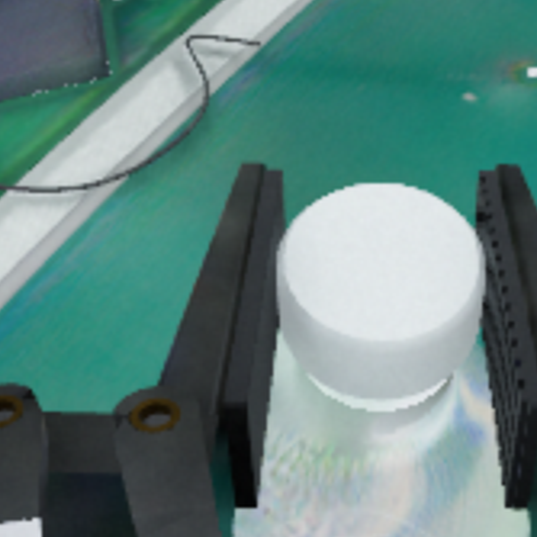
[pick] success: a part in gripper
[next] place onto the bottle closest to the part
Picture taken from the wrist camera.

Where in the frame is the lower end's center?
[379, 313]
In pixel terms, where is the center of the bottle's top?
[378, 343]
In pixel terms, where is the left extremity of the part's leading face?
[279, 310]
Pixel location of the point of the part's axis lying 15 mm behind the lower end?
[381, 264]
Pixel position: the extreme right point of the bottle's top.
[458, 346]
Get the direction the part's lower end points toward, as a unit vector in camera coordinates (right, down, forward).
[0.02, 0.53, 0.85]
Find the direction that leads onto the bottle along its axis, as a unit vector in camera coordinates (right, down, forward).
[0.01, 0.59, 0.81]
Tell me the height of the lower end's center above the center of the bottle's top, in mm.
12 mm
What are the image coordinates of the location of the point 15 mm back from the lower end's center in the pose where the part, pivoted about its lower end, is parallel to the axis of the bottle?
[381, 259]
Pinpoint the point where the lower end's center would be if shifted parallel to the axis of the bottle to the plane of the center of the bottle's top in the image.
[378, 352]
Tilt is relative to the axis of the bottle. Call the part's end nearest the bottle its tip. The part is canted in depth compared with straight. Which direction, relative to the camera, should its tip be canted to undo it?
Toward the camera
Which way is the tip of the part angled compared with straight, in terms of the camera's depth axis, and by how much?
Away from the camera, 4°
